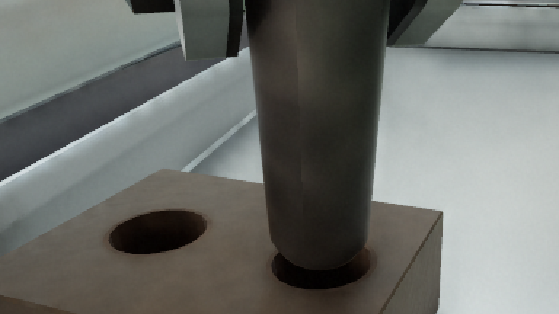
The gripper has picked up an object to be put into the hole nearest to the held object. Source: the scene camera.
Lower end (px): (320, 240)
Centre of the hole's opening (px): (322, 261)
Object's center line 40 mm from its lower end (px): (318, 30)
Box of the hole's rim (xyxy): [271, 236, 372, 289]
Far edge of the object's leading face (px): (318, 210)

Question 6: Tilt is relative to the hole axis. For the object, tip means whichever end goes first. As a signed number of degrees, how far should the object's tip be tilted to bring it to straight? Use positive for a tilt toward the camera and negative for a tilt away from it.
+16.2°
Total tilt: 16.5 degrees
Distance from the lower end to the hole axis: 0.1 mm
